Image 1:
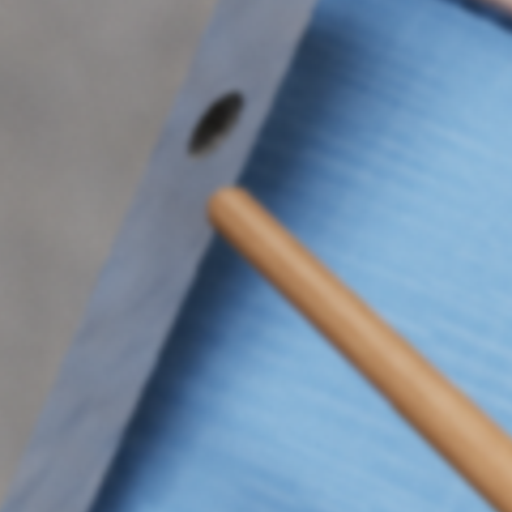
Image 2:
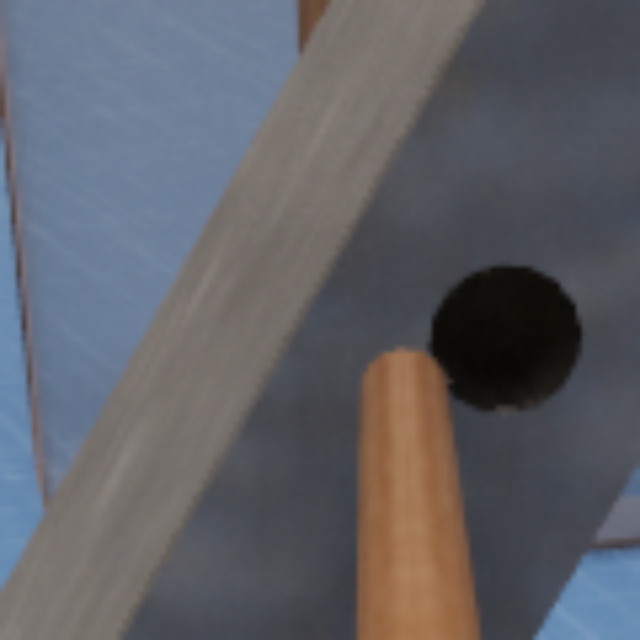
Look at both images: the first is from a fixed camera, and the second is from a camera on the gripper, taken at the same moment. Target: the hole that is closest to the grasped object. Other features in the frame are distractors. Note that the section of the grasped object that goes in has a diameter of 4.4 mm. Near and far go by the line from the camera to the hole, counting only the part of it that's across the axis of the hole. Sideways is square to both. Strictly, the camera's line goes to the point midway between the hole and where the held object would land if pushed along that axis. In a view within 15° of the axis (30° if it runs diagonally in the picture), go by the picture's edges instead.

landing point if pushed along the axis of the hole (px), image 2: [389, 354]
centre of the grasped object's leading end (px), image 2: [403, 381]
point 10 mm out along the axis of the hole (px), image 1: [311, 190]
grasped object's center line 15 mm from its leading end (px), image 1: [348, 323]
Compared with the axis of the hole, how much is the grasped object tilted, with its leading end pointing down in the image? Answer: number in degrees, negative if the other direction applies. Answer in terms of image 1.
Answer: -8.9
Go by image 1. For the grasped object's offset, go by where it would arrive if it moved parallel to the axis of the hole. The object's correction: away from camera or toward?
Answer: Away from the camera.
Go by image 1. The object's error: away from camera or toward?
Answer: Toward the camera.
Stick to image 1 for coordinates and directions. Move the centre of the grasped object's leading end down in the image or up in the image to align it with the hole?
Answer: up
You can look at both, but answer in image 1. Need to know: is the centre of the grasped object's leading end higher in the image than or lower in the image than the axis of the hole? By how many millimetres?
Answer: 4.7 mm lower
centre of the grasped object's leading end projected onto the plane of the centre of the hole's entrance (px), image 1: [172, 167]
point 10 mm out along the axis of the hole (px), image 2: [542, 397]
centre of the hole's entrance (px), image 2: [505, 340]
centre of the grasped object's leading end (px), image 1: [217, 197]
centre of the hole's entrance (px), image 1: [215, 126]
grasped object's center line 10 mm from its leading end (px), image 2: [408, 471]
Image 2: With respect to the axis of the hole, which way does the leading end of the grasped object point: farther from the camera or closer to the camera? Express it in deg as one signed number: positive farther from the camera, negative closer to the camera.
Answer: -3.1
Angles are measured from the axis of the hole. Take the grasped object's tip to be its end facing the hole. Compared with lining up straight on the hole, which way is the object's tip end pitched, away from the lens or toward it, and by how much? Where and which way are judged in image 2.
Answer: Toward the lens, 3.1°
